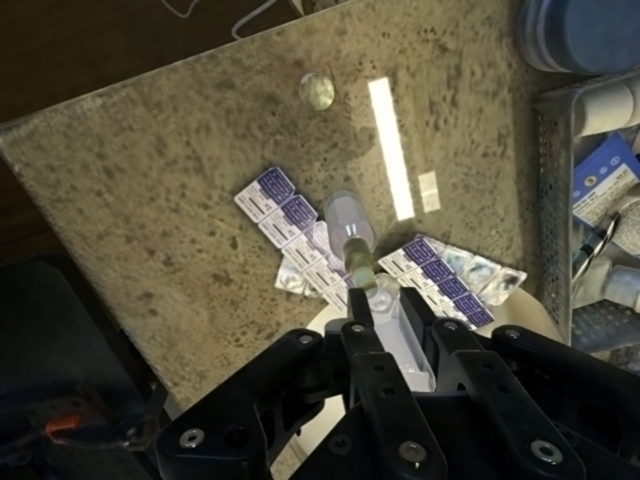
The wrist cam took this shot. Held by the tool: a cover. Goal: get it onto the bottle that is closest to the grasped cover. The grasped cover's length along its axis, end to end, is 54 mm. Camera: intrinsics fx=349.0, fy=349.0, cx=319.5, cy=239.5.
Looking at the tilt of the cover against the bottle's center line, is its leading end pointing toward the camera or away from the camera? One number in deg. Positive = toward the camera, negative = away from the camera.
-5
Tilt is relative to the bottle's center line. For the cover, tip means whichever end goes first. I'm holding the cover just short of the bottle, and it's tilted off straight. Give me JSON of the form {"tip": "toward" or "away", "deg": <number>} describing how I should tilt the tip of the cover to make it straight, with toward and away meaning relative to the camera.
{"tip": "toward", "deg": 5}
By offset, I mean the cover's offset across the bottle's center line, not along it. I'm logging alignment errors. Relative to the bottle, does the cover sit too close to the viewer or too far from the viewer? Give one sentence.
It sits too close to the viewer.
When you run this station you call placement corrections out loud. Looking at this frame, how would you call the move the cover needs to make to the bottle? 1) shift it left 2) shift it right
1
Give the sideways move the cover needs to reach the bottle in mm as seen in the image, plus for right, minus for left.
-3.1 mm
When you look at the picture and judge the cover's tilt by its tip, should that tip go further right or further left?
The tip should go further right.
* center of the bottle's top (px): [367, 291]
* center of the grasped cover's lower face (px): [378, 305]
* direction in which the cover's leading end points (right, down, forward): [-0.04, -0.35, 0.94]
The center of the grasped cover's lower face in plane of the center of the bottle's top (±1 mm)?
no
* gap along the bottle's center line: 17.4 mm
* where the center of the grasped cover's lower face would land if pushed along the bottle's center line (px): [372, 286]
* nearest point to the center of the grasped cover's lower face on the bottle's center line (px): [372, 310]
